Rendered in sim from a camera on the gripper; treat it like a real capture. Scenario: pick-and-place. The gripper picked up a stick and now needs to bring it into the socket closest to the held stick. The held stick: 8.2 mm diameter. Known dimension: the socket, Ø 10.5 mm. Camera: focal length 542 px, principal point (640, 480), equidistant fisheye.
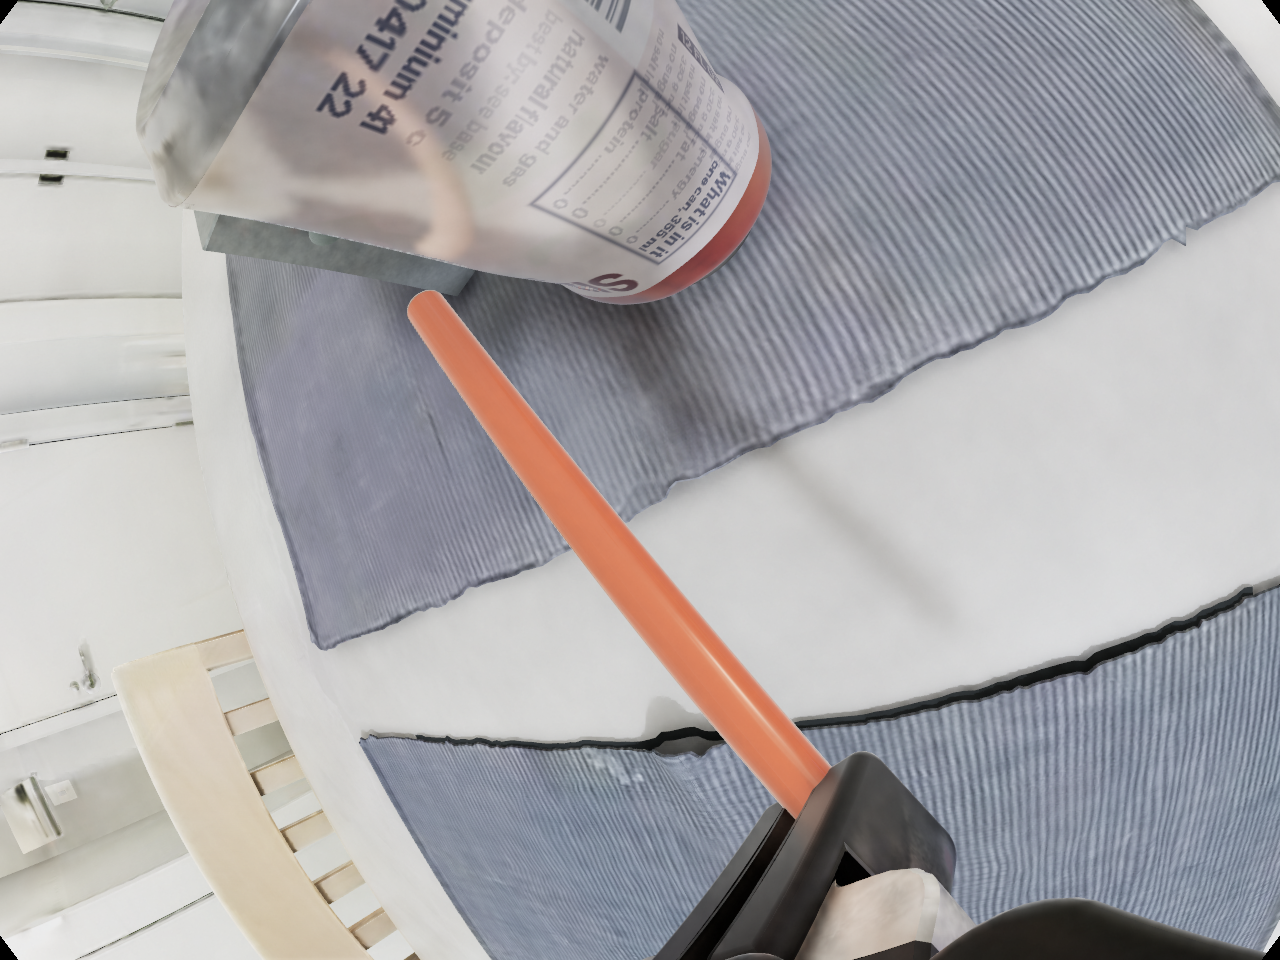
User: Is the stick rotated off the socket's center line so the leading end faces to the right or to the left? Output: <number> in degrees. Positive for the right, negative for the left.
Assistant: 0.2
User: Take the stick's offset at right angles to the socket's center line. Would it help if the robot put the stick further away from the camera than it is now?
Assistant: Yes
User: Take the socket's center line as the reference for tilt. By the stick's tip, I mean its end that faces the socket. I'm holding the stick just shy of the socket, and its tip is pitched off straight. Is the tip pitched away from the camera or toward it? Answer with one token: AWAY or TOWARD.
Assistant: AWAY
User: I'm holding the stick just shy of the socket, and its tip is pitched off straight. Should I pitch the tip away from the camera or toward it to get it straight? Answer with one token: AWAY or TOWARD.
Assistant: TOWARD
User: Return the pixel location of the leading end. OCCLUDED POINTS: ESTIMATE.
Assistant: (425, 306)
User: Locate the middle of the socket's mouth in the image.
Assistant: (327, 228)
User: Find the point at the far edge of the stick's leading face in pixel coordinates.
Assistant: (432, 319)
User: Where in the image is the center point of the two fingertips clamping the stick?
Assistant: (866, 831)
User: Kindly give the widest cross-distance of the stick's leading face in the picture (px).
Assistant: 41 px
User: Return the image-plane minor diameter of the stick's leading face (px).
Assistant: 30 px
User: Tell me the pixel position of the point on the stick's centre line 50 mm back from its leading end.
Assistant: (558, 484)
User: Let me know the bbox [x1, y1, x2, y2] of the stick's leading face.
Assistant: [406, 289, 443, 324]
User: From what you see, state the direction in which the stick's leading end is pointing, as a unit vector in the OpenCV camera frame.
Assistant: [-0.61, -0.70, 0.37]
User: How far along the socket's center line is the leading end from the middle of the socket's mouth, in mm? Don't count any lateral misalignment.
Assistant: 47.8 mm
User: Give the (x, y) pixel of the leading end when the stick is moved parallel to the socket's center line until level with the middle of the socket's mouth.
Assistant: (348, 195)
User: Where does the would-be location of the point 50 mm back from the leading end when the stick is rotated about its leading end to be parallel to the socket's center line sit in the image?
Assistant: (568, 500)
